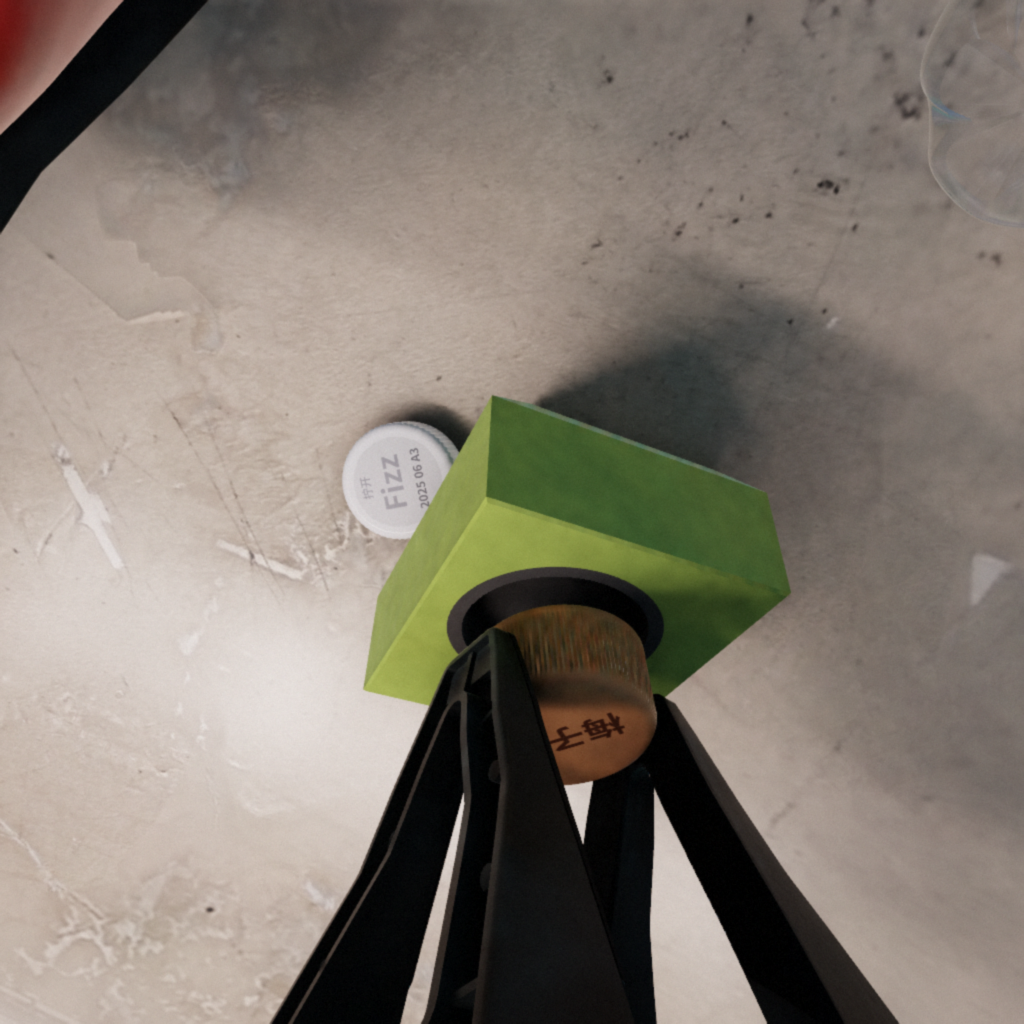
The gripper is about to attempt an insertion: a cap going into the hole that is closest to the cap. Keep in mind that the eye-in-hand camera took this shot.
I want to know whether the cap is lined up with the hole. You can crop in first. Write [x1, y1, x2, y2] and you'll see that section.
[430, 460, 750, 780]
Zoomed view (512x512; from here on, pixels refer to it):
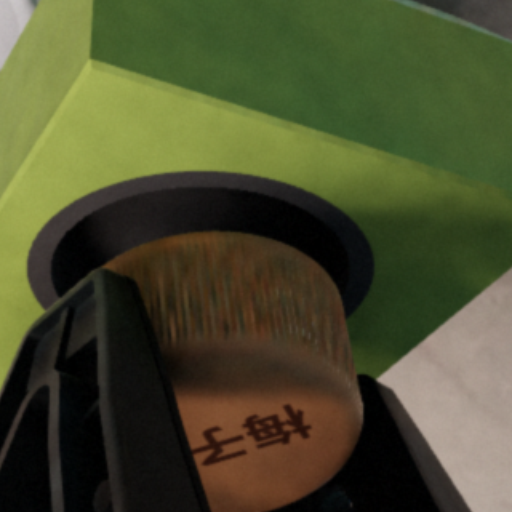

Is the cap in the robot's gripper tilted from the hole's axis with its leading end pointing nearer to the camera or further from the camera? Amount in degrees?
8.1° further

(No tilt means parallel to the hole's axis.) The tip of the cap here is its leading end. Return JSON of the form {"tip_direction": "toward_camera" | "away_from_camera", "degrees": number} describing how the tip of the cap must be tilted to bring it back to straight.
{"tip_direction": "toward_camera", "degrees": 8.1}

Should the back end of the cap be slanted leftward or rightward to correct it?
It should be slanted leftward.

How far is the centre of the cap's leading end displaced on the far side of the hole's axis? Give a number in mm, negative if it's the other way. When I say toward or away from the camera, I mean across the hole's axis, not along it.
0.6
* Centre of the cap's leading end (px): x=203, y=326
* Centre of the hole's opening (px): x=199, y=276
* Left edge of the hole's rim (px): x=51, y=277
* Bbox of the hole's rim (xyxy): [51, 187, 349, 352]
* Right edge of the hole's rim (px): x=349, y=275
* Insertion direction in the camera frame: [0.02, -0.75, 0.66]
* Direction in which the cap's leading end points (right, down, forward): [-0.05, -0.65, 0.76]
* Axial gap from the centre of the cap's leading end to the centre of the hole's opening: 5.9 mm
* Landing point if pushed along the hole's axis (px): x=202, y=279
